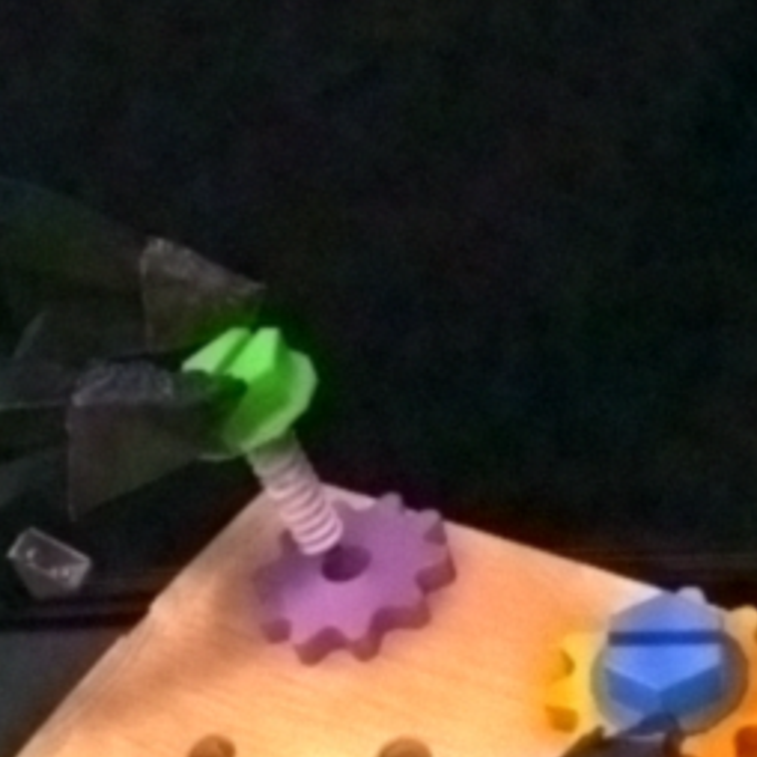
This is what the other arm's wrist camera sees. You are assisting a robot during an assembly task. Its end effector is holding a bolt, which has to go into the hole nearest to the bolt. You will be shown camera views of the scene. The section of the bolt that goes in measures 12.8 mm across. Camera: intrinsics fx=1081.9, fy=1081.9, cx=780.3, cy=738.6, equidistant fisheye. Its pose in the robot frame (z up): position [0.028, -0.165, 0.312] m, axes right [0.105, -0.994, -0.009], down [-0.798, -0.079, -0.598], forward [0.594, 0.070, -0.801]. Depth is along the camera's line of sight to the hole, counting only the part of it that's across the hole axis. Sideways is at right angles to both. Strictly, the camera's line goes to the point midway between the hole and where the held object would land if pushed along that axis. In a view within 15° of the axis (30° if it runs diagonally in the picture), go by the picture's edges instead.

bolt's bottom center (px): (321, 542)
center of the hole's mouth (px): (346, 563)
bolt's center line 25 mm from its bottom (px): (282, 473)
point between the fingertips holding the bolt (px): (260, 350)
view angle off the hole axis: 51.0°
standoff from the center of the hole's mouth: 5.2 mm
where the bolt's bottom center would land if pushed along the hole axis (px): (327, 556)
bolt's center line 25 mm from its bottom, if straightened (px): (291, 465)
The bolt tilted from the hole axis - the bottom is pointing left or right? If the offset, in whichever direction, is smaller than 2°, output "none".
right
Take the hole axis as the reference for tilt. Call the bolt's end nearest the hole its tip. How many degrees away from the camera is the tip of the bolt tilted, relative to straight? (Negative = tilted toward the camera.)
3.3°
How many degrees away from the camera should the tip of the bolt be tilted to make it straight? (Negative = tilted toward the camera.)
-3.3°
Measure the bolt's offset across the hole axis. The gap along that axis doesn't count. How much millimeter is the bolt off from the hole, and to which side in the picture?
3.8 mm to the left
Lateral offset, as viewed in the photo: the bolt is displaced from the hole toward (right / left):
Left
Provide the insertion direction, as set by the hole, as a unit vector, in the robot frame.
[0.00, 0.00, -1.00]
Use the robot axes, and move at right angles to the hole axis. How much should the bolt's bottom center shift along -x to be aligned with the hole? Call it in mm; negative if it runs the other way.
2.1
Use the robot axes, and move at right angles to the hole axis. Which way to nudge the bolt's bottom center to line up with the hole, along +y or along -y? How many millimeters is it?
6.3 mm -y
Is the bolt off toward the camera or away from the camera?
away from the camera
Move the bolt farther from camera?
No
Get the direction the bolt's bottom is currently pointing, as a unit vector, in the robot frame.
[0.11, -0.05, -0.99]
